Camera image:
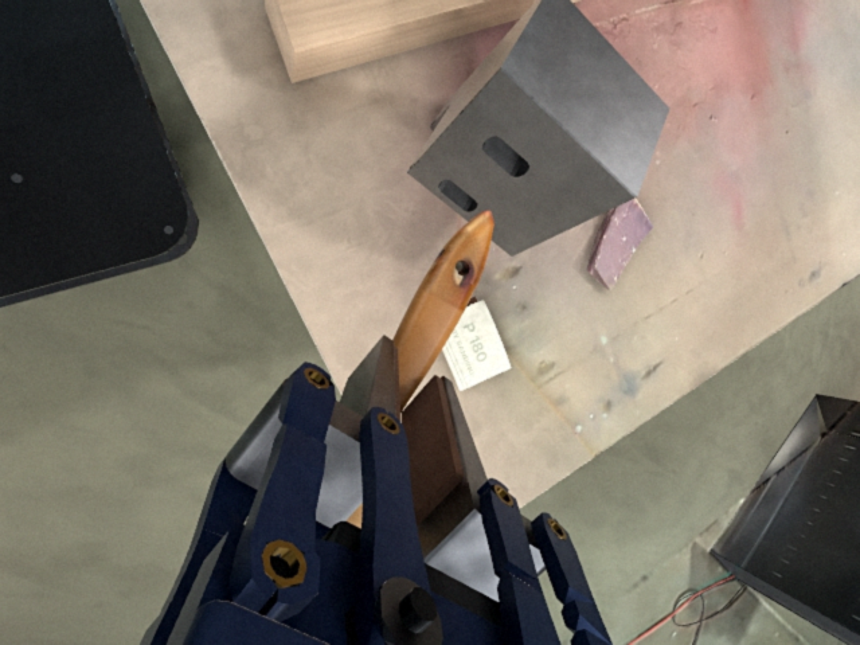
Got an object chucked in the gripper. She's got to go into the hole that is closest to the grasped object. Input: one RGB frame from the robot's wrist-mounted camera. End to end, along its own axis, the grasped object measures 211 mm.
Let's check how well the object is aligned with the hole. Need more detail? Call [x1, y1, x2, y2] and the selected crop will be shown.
[370, 0, 660, 290]
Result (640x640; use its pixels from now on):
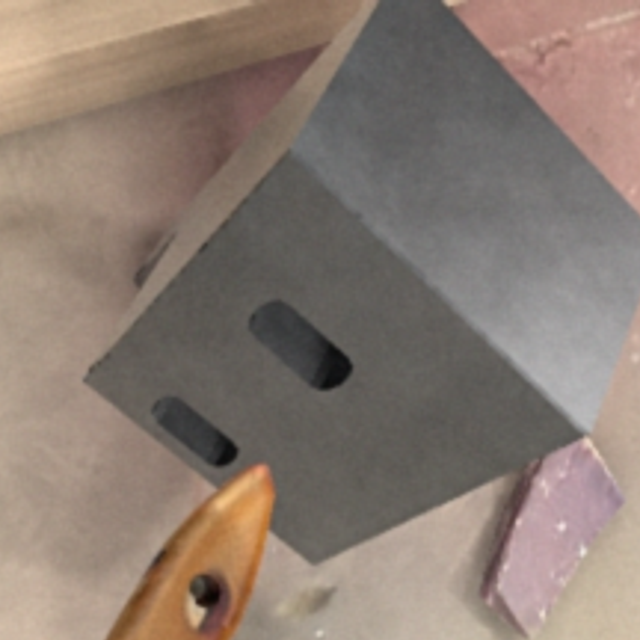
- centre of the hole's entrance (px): [300, 347]
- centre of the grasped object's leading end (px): [262, 467]
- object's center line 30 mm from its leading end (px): [197, 588]
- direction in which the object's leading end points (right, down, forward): [0.45, -0.83, 0.35]
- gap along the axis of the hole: 32.4 mm
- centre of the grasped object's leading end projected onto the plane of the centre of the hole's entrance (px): [323, 352]

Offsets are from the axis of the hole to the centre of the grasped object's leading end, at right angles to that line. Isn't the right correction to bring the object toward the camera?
No
